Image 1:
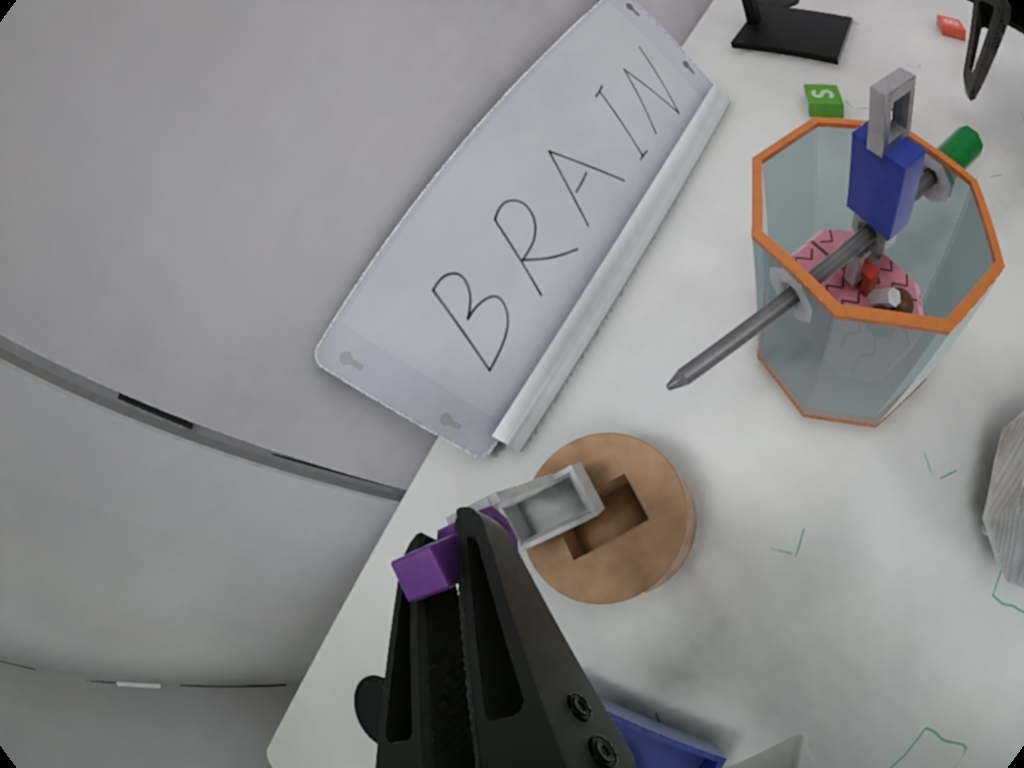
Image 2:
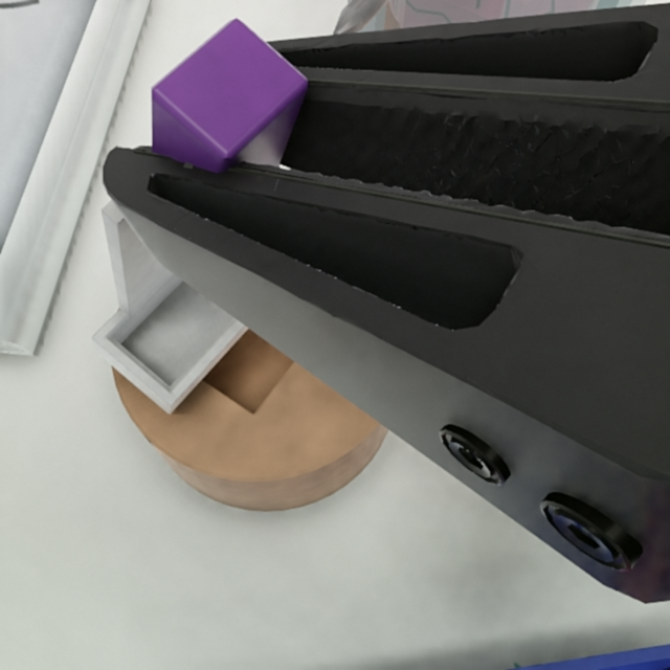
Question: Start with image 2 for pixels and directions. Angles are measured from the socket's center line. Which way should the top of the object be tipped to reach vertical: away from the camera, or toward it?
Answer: away
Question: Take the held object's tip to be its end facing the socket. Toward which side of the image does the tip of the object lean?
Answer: Left
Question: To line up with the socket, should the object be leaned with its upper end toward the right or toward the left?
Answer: Its upper end should be leaned toward the left.
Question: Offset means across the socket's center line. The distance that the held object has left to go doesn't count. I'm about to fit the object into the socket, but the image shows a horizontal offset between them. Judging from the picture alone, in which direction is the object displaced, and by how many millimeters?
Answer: Left, 17.6 mm.
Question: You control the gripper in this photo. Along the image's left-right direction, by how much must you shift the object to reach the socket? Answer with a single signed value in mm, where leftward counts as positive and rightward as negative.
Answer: -17.6 mm
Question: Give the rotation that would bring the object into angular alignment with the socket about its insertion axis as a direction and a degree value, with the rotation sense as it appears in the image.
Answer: anticlockwise 3 deg
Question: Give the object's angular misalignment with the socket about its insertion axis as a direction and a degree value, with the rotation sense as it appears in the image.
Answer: clockwise 3 deg
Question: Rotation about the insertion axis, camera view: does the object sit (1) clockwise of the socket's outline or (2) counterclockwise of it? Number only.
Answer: 1
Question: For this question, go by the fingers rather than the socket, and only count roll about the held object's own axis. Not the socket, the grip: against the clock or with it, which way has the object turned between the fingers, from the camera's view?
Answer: with
